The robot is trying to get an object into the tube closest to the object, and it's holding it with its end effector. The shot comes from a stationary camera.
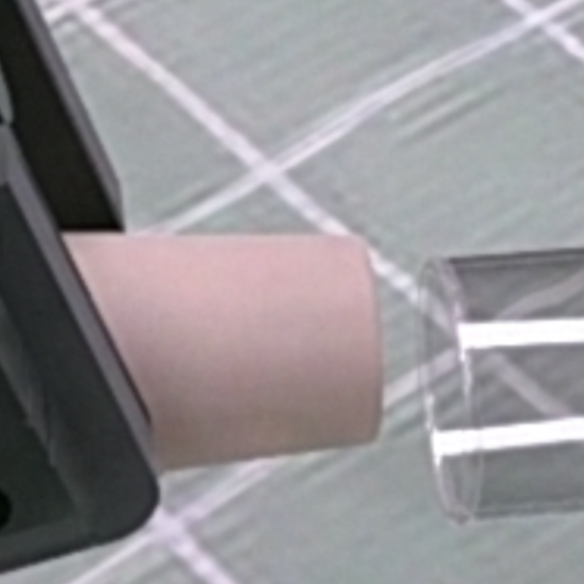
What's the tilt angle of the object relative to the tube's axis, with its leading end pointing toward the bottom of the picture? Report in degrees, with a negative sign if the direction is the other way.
+1
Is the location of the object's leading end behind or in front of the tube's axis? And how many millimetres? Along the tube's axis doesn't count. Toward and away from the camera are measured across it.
1.9 mm behind
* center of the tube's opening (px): [439, 391]
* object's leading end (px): [369, 338]
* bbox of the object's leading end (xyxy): [353, 233, 385, 444]
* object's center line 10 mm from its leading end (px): [234, 347]
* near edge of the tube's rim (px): [458, 391]
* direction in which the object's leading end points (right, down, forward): [1.00, -0.06, 0.05]
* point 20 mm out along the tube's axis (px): [166, 413]
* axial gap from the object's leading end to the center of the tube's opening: 4.5 mm
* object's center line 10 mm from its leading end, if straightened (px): [234, 349]
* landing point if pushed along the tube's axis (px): [429, 333]
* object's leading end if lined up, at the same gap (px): [378, 396]
